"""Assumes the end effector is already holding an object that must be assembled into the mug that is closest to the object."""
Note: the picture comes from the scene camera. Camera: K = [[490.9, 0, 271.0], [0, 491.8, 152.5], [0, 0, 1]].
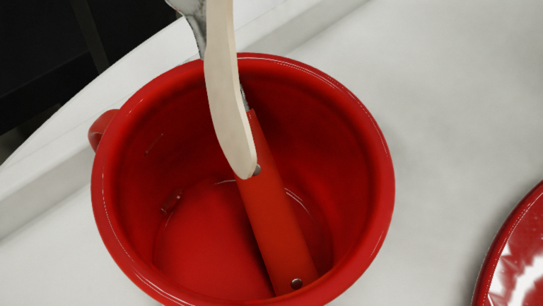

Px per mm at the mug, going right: 3.3
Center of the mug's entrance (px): [248, 165]
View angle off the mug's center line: 29.2°
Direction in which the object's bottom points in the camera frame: [-0.06, 0.53, 0.84]
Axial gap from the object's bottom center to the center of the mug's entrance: 3.4 mm
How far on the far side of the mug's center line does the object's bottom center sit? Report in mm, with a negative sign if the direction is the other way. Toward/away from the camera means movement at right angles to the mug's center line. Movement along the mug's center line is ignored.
1.8
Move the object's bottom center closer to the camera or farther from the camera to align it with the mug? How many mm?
Closer, 1.8 mm
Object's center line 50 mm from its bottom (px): [225, 30]
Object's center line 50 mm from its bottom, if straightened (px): [221, 35]
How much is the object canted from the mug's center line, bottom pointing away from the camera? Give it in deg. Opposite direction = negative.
-1.5
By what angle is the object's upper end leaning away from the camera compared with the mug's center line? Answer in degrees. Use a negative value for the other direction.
1.5
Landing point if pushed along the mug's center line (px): [228, 161]
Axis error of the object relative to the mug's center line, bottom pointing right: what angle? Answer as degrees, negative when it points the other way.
-0.7
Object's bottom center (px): [228, 155]
